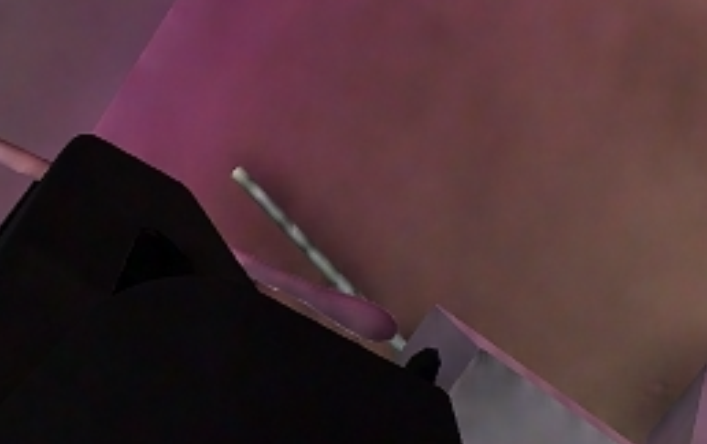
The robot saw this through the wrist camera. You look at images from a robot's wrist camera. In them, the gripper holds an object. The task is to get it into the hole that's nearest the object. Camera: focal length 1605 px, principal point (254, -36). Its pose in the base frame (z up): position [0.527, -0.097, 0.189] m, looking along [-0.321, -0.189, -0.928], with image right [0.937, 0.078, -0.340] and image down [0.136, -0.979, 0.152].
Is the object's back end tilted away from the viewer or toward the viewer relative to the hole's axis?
toward
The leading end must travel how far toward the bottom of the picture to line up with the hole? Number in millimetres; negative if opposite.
2.7
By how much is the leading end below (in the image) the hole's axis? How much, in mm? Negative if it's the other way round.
-2.7
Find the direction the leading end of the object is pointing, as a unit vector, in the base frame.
[0.62, -0.46, -0.64]
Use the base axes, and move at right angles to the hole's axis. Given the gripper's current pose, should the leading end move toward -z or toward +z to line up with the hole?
+z
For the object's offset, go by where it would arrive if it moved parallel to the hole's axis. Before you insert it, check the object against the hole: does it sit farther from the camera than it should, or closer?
Farther
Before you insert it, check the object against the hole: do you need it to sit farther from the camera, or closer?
Closer
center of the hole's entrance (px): (416, 378)
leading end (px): (393, 332)
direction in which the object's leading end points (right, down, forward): [0.76, 0.44, 0.48]
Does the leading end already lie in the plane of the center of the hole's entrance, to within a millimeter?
yes
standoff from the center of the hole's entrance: 0.4 mm
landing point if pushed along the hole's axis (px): (396, 334)
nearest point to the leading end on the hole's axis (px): (413, 375)
